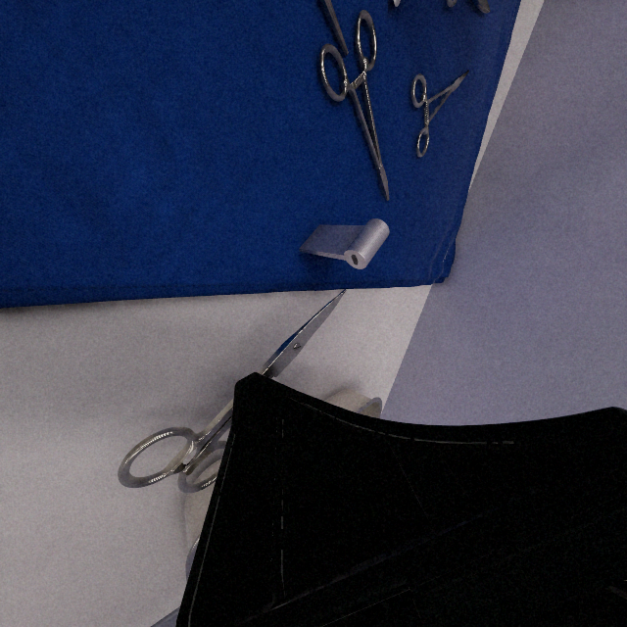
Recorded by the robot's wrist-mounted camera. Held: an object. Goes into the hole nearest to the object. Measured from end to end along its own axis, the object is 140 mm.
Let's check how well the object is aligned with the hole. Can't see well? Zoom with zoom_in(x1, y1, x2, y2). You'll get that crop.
zoom_in(310, 240, 410, 340)
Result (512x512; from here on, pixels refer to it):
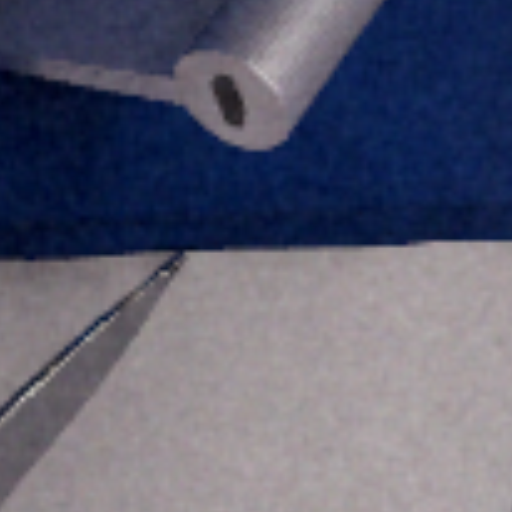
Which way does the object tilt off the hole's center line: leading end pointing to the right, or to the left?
Right
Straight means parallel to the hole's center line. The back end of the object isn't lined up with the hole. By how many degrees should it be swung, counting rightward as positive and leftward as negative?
+6.4°
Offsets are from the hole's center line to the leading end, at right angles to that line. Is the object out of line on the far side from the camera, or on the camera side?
On the camera side, 4 mm.
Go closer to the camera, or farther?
Farther.
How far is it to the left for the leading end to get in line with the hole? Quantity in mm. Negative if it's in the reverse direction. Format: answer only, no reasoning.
7
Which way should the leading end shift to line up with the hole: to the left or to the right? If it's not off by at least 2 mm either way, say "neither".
Left
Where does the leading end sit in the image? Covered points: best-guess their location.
[183, 254]
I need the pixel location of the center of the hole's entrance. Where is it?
[230, 101]
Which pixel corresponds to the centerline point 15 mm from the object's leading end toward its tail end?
[105, 339]
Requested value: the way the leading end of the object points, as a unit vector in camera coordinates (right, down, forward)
[0.67, -0.71, 0.24]
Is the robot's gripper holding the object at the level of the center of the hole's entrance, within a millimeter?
No
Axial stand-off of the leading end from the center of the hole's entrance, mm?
24 mm
